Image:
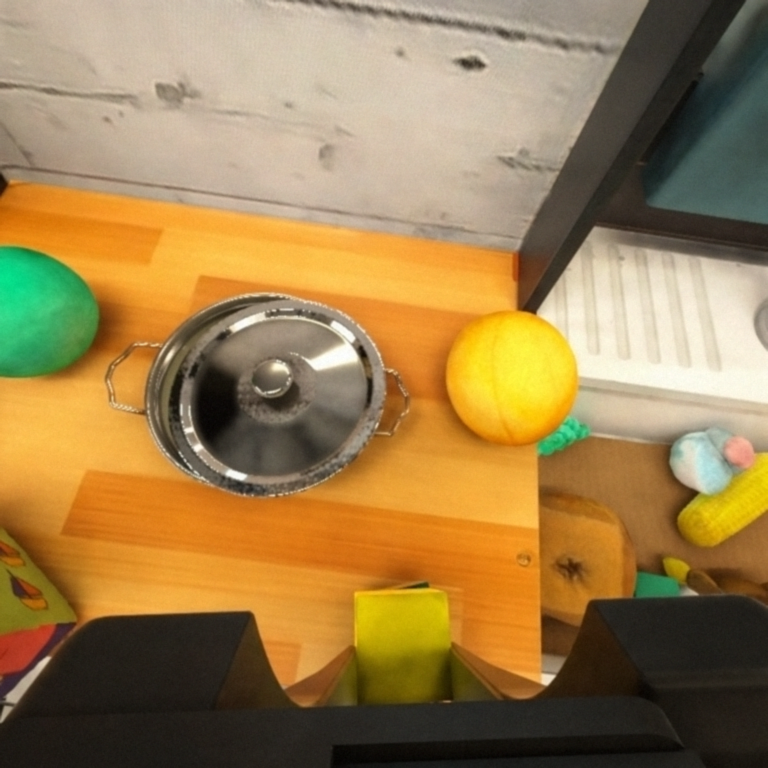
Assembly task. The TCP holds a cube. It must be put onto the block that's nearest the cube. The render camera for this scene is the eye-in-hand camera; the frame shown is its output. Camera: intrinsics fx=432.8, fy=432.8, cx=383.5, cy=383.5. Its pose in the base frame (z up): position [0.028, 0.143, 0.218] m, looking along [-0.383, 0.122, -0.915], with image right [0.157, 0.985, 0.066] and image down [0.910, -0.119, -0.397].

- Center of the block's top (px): (401, 630)
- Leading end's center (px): (395, 634)
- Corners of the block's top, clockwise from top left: (357, 597), (429, 581), (447, 665), (371, 685)
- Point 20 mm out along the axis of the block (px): (407, 638)
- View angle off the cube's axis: 9.1 degrees
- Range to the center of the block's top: 19.1 cm
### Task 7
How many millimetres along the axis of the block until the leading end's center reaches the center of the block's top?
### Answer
Hard to tell when looking along the axis: probably 0 to 20 mm. A side view would settle it.
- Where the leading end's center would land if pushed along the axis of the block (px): (393, 632)
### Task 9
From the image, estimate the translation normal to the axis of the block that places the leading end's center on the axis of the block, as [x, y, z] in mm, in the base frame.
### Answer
[0.1, 3.0, 0.0]
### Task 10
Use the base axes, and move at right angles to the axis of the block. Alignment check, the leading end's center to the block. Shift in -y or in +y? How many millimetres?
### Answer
+y, 3 mm
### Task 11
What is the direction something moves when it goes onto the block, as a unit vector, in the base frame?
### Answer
[0.00, 0.00, -1.00]
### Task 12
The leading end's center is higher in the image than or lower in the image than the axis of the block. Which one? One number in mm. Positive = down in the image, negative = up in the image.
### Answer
0
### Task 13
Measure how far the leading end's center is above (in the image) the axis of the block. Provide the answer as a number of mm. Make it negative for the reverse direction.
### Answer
0
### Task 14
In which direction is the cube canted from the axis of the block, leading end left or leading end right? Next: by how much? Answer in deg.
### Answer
Left, 0.7 degrees
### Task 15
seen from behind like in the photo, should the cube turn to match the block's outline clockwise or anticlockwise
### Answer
anticlockwise
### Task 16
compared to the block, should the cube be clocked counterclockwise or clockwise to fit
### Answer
counterclockwise
